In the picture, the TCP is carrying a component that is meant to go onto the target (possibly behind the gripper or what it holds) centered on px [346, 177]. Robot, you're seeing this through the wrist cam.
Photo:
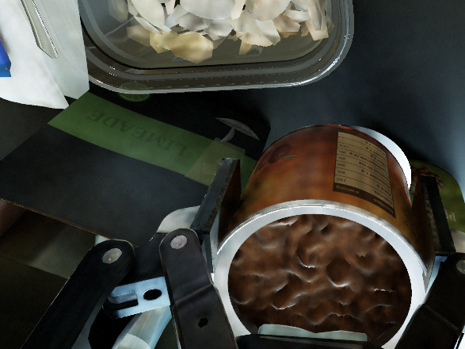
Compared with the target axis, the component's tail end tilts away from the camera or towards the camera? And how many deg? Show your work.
If it were straight, the component would be seen about 47° from end-on
It's seen about 37° from end-on
Its tail end leans 47 - 37 = 10° towards the camera, so its leading end points away from the camera
=> 10° towards

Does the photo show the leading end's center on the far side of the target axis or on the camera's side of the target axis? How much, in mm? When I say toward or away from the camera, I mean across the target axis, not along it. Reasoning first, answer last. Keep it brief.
Leading end at (328, 197), target at (346, 177)
Gap along the axis ≈ 12.5 mm
Pushed straight on, it lands at (330, 179)
Its miss has a component of 3.1 px away from the camera
Scale that way ≈ 1.36 px/mm
Offset = 3.1 / 1.36 = 2.3 mm
=> 2.3 mm to the far side

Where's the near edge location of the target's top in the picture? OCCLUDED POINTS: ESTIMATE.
(350, 125)

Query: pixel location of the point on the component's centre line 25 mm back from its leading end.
(324, 231)

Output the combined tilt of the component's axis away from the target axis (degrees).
10
